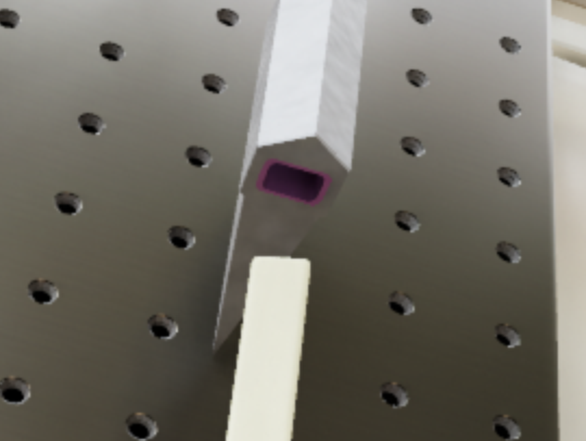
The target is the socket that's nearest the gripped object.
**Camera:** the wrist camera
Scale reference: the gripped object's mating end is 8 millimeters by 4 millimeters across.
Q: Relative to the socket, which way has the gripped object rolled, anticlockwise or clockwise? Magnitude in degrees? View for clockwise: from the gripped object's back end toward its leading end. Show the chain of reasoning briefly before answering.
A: Across its leading end, its midline runs from (251,263) to (310,266)
Matched to the socket, that would run from (253,258) to (308,272)
So it's rolled about 15° anticlockwise
Answer: Anticlockwise, 15°
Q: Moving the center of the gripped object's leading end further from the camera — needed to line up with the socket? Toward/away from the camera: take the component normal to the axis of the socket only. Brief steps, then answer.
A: Leading end at (280,265), socket at (293,182)
Gap along the axis ≈ 27.0 mm
Pushed straight in, it lands at (298,133)
Its miss has a component of 49.3 px nearer to the camera
Scale that way ≈ 5.77 px/mm
Offset = 49.3 / 5.77 = 8.5 mm
Answer: Yes
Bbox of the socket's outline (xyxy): [260, 161, 326, 203]
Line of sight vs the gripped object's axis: 46°
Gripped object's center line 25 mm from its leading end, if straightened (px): (261,409)
